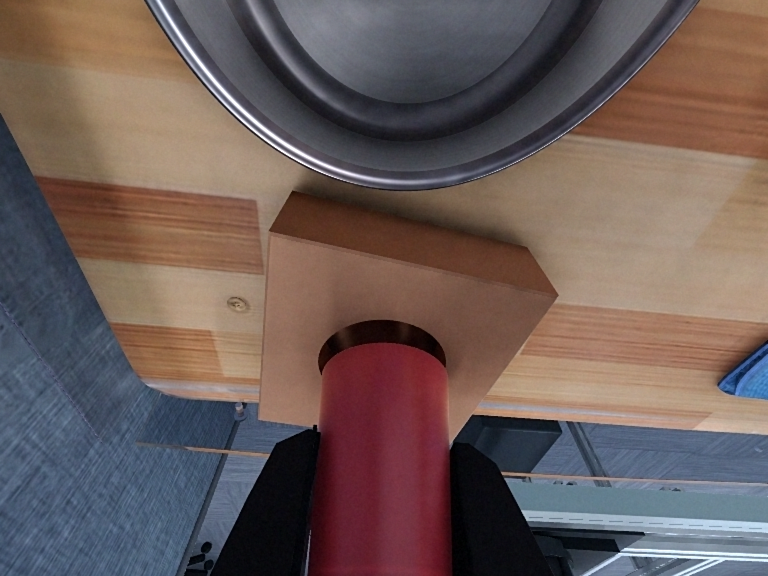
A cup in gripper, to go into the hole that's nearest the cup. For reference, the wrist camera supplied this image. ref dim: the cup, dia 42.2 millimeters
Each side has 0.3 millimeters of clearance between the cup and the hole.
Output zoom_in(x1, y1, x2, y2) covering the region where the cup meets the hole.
zoom_in(180, 136, 620, 576)
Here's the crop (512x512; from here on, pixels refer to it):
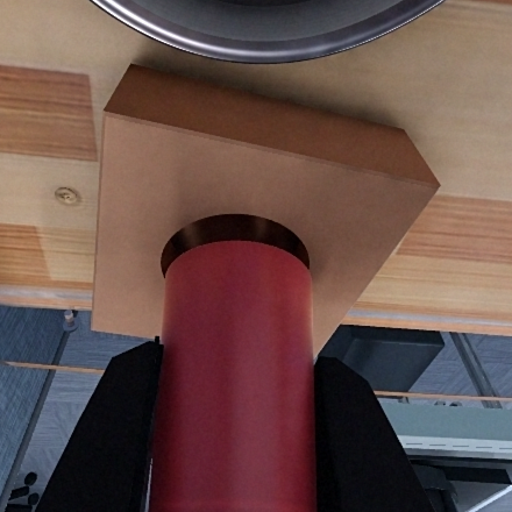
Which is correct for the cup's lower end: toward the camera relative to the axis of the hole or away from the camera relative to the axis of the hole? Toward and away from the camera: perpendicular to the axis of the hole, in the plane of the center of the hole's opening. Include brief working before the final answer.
Leading end at [238, 285], hole at [235, 268]
Gap along the axis ≈ 3.0 mm
Pushed straight in, it lands at [238, 276]
Its miss has a component of 8.3 px away from the camera
Scale that way ≈ 2.22 px/mm
Offset = 8.3 / 2.22 = 3.7 mm
=> Away
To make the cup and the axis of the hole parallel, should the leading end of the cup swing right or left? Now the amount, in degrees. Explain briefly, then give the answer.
Leading end at [238, 285]
30 mm back along its center line: [235, 398]
If it were straight, that would be at [238, 393]
The difference has a component of 2.7 px left
At about 4.32 px/mm, that's 2.7 / 4.32 = 0.6 mm
Its tail end leans asin(0.6 / 30) = 1° that way, so its leading end points right
=> Left, 1 deg
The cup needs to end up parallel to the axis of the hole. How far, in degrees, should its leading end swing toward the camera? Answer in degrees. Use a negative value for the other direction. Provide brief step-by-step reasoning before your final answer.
If it were straight, the cup would be seen about 53° from end-on
It's seen about 58° from end-on
Its tail end leans 58 - 53 = 5° away from the camera, so its leading end points toward the camera
=> -5
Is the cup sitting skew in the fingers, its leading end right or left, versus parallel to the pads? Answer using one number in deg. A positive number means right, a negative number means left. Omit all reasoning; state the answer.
0
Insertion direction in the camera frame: [0.00, -0.60, 0.80]
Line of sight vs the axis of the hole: 50 deg
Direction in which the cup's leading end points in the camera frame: [0.02, -0.68, 0.73]
